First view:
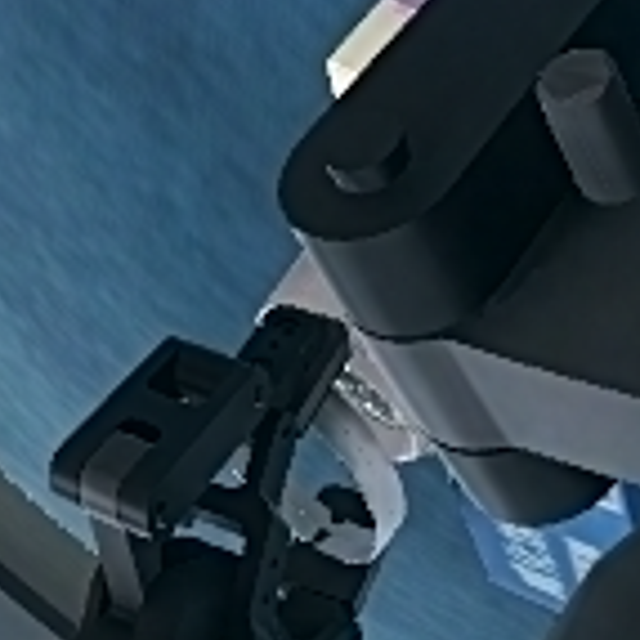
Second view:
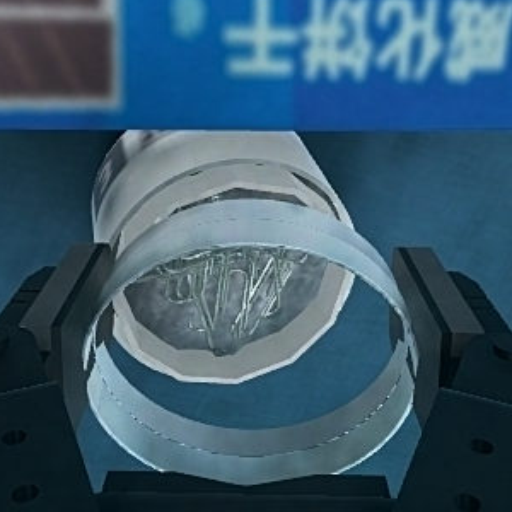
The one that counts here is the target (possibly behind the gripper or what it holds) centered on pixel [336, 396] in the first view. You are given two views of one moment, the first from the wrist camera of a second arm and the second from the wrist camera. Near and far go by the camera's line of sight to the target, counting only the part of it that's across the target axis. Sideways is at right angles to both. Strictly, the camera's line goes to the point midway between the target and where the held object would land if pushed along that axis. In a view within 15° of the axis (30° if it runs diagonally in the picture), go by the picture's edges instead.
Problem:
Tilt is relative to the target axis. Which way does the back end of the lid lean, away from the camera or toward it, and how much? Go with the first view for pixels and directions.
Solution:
Toward the camera, 9 degrees.
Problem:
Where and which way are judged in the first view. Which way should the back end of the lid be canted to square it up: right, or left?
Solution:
It should be canted right.
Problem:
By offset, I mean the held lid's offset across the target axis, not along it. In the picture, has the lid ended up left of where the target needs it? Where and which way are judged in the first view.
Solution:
No
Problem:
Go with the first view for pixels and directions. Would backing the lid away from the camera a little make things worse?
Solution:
No
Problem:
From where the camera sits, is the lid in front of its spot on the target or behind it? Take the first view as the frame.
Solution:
in front
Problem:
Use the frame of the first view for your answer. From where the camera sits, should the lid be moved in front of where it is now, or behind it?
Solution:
behind
